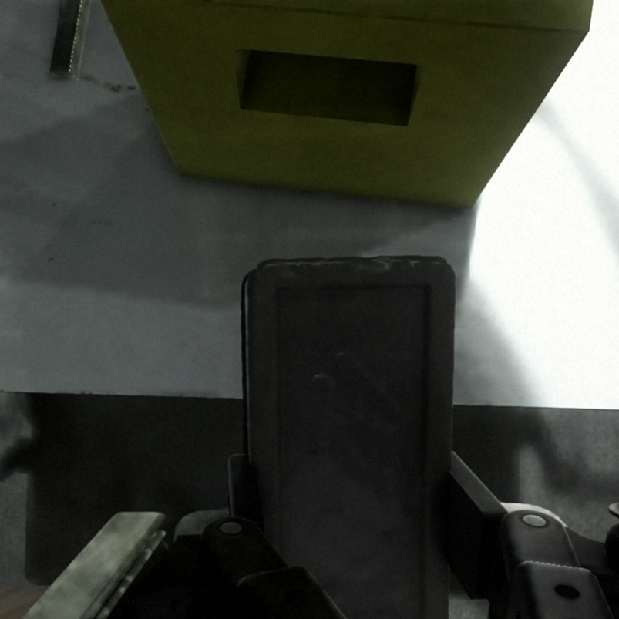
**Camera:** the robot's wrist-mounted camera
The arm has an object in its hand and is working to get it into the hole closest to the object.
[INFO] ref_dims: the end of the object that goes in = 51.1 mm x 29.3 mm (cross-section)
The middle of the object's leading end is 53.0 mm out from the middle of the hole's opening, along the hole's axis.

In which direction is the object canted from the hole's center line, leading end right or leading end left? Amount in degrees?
10° left
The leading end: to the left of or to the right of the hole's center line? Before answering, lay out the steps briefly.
Leading end at (339, 258), hole at (324, 89)
Gap along the axis ≈ 53.0 mm
Pushed straight in, it lands at (370, 64)
Its miss has a component of 41.8 px right
Scale that way ≈ 3.66 px/mm
Offset = 41.8 / 3.66 = 11.4 mm
Final answer: right
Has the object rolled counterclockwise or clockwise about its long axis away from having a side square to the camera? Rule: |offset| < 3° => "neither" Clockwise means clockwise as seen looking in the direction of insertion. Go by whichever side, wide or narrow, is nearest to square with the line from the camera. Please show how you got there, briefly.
Across its leading end, its midline runs from (252, 261) to (426, 256)
Square to the camera, that would run from (253, 262) to (429, 255)
So it's rolled about 10° clockwise
Final answer: clockwise
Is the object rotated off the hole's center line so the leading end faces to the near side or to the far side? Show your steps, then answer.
If it were straight, the object would be seen about 72° from end-on
It's seen about 85° from end-on
Its tail end leans 85 - 72 = 13° to the far side, so its leading end points to the near side
Final answer: near side
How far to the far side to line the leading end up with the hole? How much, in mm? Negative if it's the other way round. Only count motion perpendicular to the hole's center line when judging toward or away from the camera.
13.8
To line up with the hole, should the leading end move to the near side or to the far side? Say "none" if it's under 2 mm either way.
far side
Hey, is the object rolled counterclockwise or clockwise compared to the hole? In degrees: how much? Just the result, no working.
8° clockwise
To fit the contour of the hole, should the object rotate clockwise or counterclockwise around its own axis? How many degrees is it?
8° counterclockwise
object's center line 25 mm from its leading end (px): (339, 356)
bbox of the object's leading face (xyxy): [250, 250, 446, 265]
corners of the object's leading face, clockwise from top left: (255, 255), (446, 250), (409, 261), (250, 265)
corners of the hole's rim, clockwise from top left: (228, 47), (426, 65), (407, 126), (240, 109)
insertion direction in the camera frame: [0.17, -0.98, 0.08]
